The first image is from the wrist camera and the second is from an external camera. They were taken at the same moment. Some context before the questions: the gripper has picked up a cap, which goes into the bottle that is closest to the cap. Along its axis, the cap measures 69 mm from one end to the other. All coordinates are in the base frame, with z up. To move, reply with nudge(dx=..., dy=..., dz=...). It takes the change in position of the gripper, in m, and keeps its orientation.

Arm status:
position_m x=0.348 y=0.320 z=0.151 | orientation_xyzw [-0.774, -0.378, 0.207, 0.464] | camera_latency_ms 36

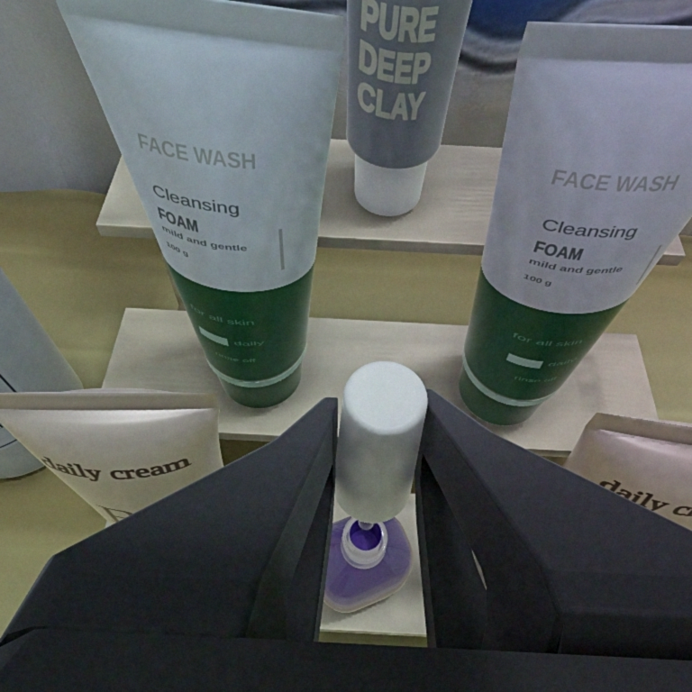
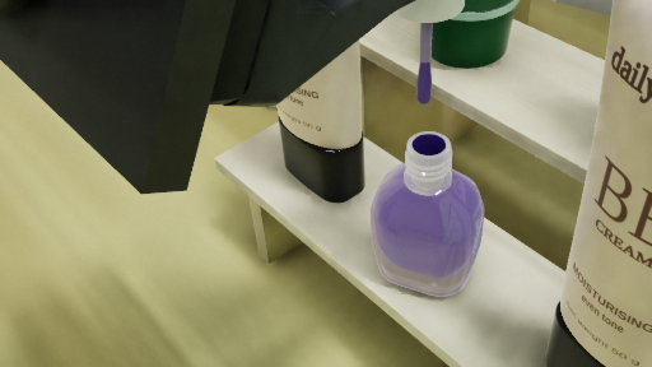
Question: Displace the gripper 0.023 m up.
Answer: nudge(dx=0.000, dy=0.000, dz=0.023)
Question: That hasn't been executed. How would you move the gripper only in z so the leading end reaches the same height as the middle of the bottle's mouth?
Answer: nudge(dx=0.000, dy=0.000, dz=-0.015)
